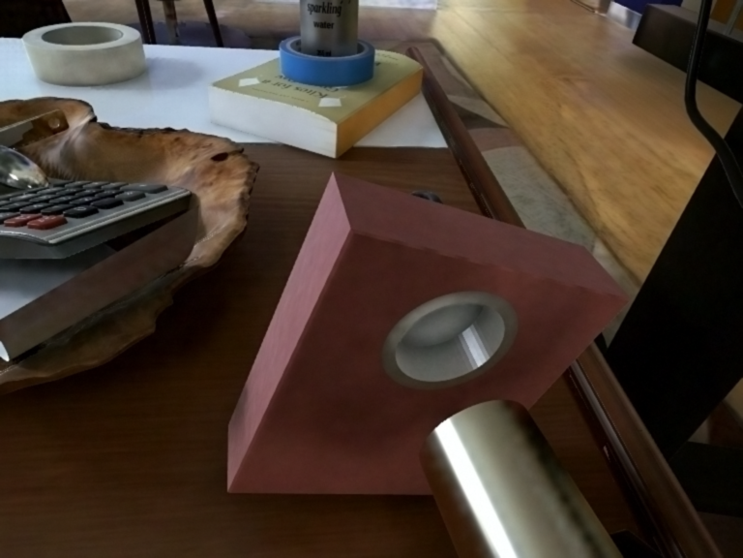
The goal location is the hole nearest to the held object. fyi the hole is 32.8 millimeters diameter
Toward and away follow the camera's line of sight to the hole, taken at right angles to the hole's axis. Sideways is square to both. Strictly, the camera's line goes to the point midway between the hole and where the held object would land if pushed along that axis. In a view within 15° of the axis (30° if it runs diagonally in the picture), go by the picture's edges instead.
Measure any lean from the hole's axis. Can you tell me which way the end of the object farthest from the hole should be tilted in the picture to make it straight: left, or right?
Left
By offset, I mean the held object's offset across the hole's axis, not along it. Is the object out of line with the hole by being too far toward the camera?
No
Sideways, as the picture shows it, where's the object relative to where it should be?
Too far left
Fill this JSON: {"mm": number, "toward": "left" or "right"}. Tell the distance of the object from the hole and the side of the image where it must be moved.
{"mm": 4.2, "toward": "right"}
